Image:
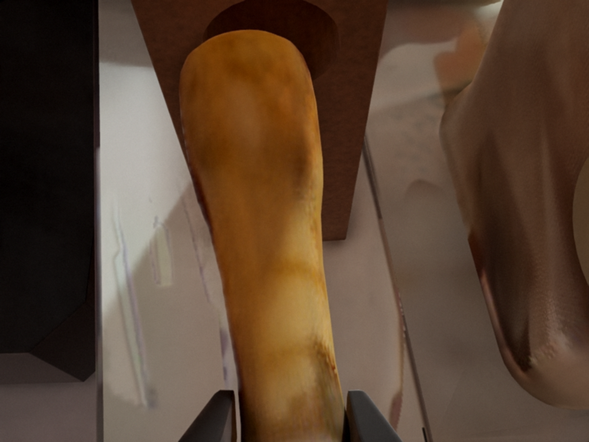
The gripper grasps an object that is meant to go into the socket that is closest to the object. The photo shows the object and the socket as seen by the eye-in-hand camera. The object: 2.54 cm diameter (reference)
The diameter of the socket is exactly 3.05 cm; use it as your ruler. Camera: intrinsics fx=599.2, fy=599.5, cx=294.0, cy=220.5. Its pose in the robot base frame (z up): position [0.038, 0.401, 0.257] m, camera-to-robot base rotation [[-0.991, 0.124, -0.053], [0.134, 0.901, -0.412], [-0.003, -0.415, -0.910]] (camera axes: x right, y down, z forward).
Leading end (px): [239, 43]
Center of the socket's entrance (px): [271, 48]
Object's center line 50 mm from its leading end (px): [276, 303]
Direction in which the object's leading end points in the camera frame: [-0.15, -0.98, 0.14]
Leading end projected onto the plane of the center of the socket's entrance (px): [237, 4]
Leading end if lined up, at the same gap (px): [274, 85]
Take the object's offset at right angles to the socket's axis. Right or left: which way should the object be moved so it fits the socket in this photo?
right
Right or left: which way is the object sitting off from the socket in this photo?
left
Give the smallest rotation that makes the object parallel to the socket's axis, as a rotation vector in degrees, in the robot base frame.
[16, -1, -4]
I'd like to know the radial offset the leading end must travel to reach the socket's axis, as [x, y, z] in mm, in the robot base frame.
[-6.2, 0.4, -13.5]
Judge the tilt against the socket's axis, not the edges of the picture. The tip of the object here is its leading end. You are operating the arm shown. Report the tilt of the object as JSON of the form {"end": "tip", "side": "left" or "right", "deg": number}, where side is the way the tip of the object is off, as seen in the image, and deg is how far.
{"end": "tip", "side": "left", "deg": 5}
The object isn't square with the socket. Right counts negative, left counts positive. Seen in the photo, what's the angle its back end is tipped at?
-5°
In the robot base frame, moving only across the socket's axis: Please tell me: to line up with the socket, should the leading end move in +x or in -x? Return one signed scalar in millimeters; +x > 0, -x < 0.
-6.2
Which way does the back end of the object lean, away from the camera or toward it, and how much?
Away from the camera, 16 degrees.
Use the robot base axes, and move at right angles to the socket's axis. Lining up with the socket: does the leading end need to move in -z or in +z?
-z
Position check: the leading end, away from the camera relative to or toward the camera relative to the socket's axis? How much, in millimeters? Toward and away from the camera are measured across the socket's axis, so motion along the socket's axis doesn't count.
Toward, 13.4 mm
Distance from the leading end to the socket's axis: 14.9 mm
